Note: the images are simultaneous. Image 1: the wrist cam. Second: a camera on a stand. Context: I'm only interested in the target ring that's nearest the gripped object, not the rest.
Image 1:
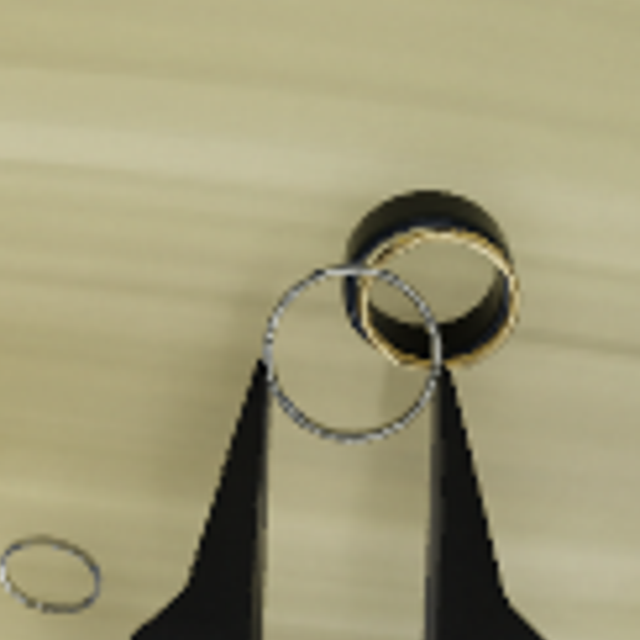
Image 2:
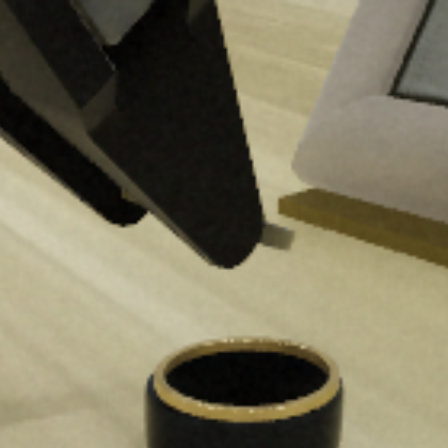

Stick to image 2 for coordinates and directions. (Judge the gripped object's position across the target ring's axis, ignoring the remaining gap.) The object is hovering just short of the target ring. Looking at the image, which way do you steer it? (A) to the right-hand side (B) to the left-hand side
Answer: A
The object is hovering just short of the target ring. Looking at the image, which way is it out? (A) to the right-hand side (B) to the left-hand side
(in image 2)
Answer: B
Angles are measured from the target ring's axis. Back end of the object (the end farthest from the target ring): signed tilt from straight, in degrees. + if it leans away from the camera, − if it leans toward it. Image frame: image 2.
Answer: 16°
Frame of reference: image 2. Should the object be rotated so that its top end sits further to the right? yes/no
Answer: no
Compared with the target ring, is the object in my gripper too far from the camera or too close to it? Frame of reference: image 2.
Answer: It's too far from the camera.
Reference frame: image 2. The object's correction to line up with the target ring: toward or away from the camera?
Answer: Toward
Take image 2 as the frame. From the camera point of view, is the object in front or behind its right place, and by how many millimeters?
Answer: Behind, 10.7 mm
